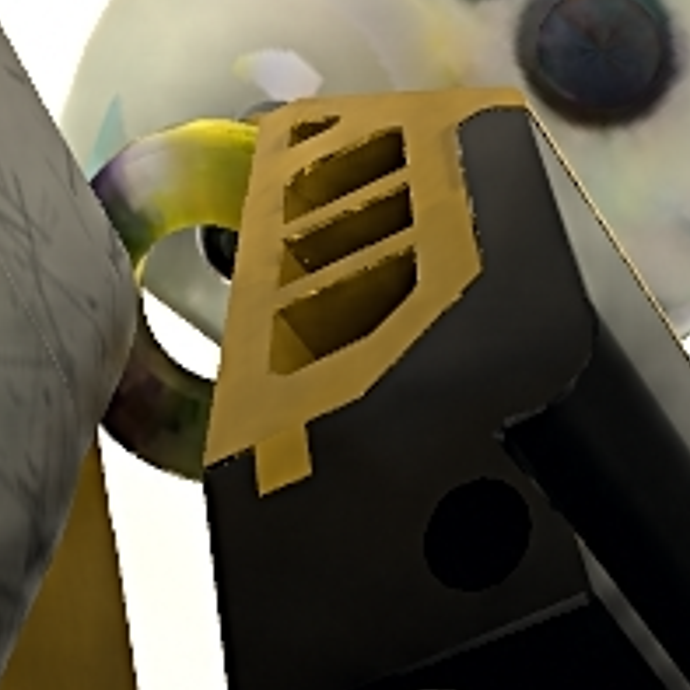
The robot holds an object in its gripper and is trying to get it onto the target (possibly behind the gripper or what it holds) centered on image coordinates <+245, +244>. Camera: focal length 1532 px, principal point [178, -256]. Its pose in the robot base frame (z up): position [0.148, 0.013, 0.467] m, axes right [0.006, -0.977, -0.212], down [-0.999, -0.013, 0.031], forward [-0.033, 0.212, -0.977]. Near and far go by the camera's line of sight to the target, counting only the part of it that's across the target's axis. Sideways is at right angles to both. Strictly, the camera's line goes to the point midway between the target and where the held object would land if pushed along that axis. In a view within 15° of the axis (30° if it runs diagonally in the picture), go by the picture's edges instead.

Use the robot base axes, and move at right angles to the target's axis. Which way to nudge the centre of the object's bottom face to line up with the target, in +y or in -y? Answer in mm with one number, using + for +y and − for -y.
-1.3
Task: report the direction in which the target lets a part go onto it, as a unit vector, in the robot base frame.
[0.00, 0.00, -1.00]
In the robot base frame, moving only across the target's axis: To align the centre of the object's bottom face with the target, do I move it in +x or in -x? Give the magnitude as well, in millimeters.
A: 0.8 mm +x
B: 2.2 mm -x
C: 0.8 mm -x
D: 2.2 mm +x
D
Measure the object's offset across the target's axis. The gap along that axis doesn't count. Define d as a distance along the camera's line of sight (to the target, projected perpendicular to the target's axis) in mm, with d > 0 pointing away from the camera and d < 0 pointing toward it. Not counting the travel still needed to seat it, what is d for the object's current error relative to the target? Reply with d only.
2.5
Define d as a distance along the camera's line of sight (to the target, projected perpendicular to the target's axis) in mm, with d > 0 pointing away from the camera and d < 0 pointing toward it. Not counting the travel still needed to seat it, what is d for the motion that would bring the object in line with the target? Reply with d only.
-2.5
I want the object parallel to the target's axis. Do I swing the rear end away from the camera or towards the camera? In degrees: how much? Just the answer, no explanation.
0°
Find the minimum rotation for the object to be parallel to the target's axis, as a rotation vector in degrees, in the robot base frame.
[0, 0, 0]
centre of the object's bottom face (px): [218, 293]
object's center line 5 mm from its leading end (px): [209, 312]
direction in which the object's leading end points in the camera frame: [0.21, -0.03, 0.98]
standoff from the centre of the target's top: 9.0 mm
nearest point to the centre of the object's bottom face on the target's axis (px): [231, 274]
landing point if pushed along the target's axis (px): [234, 262]
